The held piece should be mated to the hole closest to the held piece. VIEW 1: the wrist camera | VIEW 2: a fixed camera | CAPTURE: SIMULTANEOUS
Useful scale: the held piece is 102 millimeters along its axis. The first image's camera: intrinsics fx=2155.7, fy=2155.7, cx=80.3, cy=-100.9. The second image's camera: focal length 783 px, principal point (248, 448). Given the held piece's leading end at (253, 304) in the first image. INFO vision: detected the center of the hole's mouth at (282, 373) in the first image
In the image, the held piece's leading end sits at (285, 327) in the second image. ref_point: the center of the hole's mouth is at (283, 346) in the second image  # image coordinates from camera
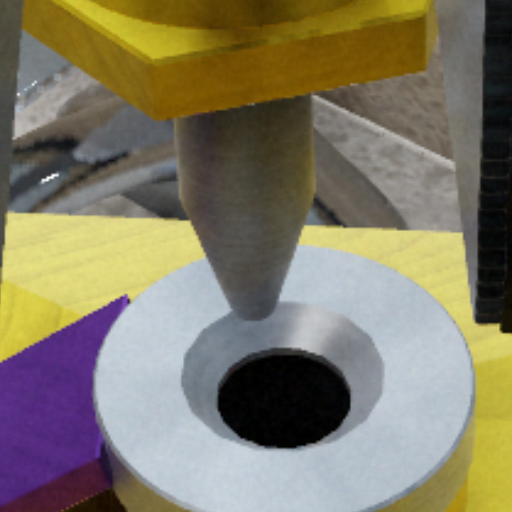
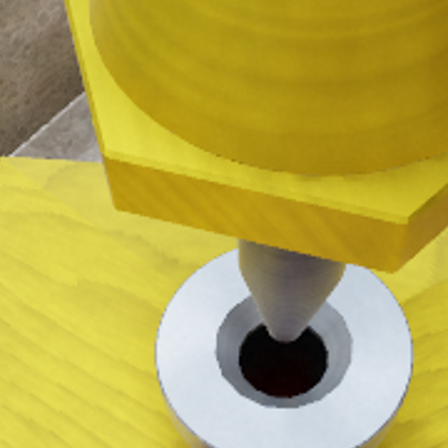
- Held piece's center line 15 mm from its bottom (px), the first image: (245, 158)
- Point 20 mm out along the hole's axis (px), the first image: (271, 181)
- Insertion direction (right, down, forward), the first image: [0.09, 0.83, 0.55]
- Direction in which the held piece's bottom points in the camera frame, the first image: [0.08, 0.81, 0.57]
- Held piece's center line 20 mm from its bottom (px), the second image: (297, 199)
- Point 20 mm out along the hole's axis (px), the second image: (289, 238)
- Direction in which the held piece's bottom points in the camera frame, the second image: [-0.01, 0.39, 0.92]
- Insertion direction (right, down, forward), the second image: [0.01, 0.38, 0.93]
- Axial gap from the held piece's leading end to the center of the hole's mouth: 7.5 mm
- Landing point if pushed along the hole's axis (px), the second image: (283, 361)
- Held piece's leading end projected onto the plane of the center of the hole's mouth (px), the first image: (257, 373)
